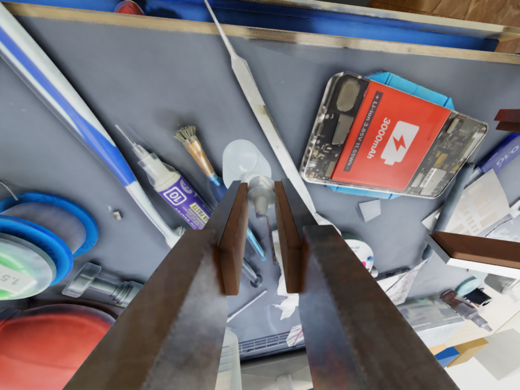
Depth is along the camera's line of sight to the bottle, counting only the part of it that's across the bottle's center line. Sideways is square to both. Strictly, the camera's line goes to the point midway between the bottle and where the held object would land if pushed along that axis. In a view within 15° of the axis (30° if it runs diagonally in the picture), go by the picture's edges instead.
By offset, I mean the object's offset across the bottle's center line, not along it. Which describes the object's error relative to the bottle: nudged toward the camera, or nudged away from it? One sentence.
It's nudged away from the camera.
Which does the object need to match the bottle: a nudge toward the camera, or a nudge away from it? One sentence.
It needs a nudge toward the camera.
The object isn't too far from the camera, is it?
Yes, it is.
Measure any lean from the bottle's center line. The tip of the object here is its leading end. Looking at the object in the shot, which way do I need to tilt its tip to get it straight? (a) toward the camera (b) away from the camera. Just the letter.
b
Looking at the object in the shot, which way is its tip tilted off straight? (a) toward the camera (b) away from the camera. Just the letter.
a
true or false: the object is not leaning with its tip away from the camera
true
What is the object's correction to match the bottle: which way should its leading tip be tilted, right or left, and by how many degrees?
Left, 15.1 degrees
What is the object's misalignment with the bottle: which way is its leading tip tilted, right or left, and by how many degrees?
Right, 15.1 degrees
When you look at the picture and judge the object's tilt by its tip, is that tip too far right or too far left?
The tip is too far right.
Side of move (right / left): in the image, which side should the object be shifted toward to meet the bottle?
Left
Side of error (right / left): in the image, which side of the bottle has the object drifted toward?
Right
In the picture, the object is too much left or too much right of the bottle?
Too much right
